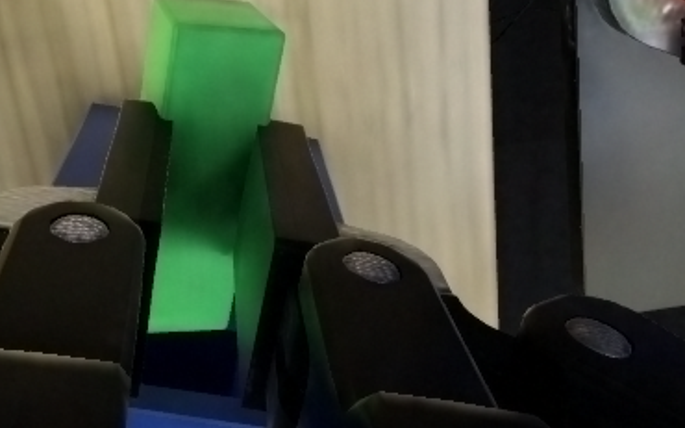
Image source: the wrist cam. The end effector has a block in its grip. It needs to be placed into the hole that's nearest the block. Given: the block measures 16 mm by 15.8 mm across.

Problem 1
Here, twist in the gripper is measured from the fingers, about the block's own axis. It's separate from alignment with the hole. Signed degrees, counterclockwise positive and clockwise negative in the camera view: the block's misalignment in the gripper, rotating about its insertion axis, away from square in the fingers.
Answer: 14.2°
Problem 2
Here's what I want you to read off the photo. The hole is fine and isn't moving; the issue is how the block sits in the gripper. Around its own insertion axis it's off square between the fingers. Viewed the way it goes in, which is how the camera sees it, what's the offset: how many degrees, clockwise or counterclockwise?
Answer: 14.2 degrees counterclockwise
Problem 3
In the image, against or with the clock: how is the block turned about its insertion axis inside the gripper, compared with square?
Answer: against the clock
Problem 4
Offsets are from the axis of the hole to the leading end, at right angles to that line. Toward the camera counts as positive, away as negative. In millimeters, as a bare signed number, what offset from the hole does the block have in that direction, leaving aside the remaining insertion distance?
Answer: -1.4
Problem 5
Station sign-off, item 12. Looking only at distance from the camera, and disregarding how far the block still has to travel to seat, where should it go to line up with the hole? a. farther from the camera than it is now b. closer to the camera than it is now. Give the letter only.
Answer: b
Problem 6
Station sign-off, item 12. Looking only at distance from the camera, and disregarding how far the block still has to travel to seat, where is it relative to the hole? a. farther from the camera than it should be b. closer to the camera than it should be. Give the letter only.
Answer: a
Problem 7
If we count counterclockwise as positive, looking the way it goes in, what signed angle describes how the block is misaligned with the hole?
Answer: 15.7°
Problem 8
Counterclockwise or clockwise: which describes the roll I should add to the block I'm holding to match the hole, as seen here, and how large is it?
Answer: Clockwise, 15.7°.
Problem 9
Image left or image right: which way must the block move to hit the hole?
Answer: Image right
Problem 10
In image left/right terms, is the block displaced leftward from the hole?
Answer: Yes
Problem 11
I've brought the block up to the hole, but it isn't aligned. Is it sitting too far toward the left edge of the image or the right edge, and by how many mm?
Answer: The left edge, 5.8 mm
